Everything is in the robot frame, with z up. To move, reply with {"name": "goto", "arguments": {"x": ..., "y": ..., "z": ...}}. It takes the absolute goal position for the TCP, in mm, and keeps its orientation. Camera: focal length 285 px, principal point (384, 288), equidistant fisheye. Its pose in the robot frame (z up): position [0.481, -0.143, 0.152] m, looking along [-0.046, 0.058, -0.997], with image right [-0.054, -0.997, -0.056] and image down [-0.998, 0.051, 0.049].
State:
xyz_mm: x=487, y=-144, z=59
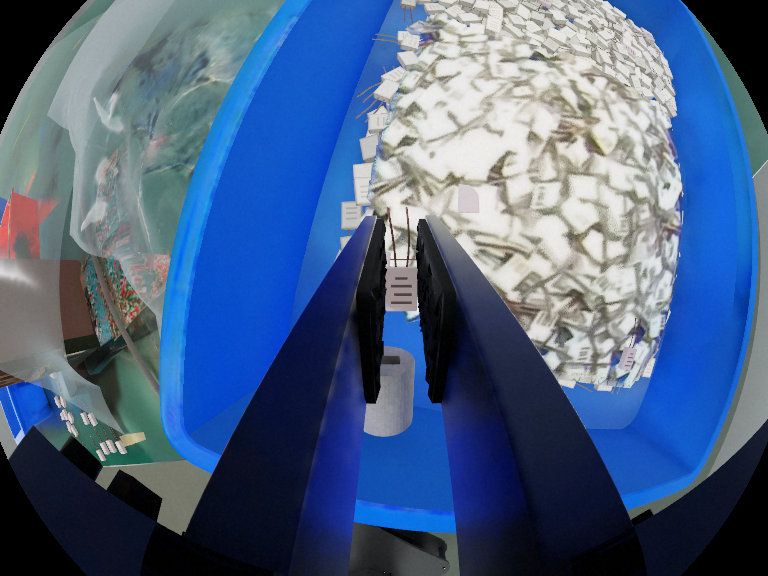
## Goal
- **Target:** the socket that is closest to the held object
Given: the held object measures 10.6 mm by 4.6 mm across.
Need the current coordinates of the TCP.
x=487, y=-144, z=59
